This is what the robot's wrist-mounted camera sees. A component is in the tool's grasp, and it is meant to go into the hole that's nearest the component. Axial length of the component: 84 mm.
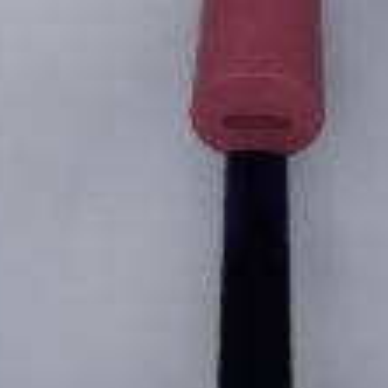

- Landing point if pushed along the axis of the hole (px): (257, 132)
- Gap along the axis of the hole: 4.6 mm
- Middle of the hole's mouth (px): (256, 121)

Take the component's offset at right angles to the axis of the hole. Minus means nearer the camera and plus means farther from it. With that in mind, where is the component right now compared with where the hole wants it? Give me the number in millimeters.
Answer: +2.8 mm

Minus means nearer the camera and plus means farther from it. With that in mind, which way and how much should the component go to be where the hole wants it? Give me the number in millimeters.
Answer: -2.8 mm
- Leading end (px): (256, 153)
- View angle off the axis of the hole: 49.9°
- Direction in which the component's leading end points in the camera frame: [0.02, -0.81, 0.58]
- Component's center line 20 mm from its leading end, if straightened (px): (252, 257)
